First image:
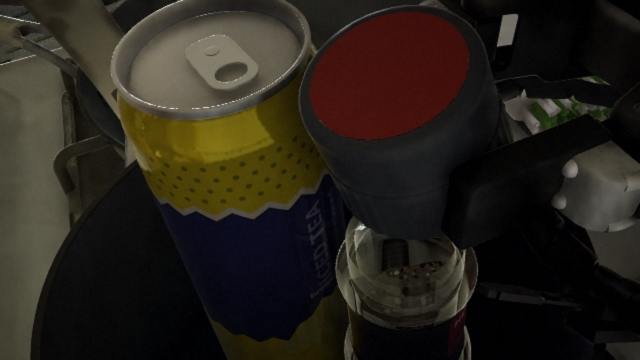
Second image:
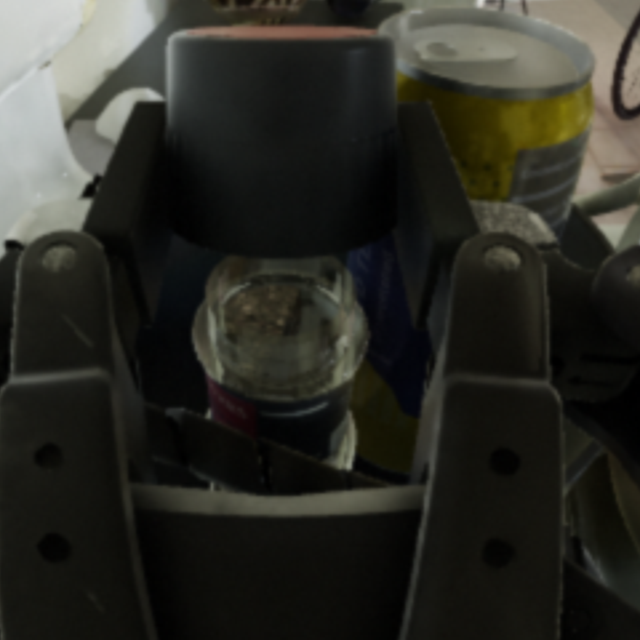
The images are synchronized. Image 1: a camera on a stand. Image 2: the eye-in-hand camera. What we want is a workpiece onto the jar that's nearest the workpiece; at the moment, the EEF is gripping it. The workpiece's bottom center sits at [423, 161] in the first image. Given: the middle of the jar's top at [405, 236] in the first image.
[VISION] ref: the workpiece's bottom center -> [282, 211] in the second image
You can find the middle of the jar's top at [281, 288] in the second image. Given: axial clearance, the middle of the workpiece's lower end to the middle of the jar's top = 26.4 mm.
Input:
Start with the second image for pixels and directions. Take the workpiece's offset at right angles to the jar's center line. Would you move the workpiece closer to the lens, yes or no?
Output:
No

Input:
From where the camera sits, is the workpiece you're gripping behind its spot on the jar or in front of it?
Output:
In front

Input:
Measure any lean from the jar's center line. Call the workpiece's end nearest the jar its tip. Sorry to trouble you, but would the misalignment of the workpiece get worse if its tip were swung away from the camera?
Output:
No

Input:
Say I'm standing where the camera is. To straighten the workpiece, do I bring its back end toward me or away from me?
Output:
Toward

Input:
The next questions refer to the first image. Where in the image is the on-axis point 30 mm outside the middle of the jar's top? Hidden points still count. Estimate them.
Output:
[403, 160]

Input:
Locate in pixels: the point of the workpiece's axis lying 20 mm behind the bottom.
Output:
[403, 112]

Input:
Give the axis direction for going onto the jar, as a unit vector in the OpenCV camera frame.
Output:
[0.11, 0.68, 0.73]

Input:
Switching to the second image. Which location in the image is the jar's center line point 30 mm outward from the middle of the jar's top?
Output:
[282, 178]

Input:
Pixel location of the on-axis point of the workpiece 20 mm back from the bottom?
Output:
[281, 107]

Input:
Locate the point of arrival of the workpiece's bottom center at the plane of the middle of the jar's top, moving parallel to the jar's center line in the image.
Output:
[281, 307]

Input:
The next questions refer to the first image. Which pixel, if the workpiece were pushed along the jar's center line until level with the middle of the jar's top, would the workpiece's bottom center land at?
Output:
[422, 227]

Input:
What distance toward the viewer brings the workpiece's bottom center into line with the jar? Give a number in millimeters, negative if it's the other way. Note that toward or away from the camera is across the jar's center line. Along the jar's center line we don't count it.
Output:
3

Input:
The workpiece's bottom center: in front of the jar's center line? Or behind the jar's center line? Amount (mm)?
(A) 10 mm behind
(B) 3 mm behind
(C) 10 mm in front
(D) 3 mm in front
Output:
B

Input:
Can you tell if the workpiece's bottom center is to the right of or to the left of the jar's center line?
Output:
Right

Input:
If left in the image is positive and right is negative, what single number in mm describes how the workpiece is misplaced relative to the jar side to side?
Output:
-5 mm
